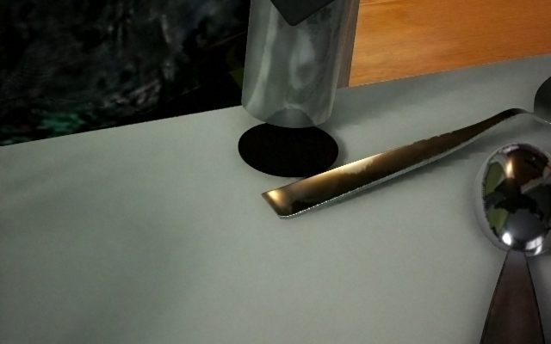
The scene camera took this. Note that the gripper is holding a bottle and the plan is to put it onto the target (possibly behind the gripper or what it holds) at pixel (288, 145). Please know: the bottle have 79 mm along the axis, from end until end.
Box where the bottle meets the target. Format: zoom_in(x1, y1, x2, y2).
zoom_in(170, 10, 390, 230)
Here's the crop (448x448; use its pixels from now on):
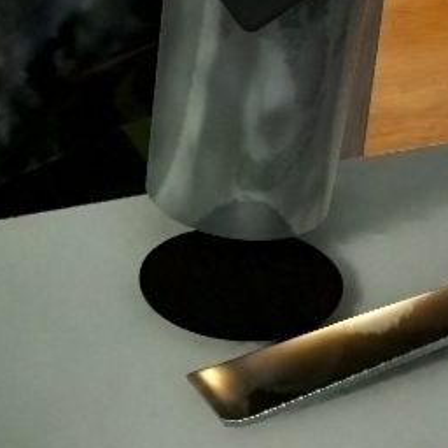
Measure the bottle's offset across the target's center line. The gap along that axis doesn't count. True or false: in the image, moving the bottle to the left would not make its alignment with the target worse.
False
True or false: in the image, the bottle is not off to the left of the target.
False
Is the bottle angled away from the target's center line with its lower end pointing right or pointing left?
left
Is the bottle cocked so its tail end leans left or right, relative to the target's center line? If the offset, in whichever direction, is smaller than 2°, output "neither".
right
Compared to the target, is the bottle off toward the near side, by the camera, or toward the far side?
Toward the far side, 22.0 mm.
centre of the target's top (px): [241, 276]
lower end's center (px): [237, 193]
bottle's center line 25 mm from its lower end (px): [257, 56]
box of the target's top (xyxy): [138, 225, 341, 335]
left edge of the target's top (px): [139, 269]
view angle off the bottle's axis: 63°
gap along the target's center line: 3.2 mm
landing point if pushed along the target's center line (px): [236, 209]
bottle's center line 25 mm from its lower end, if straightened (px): [246, 56]
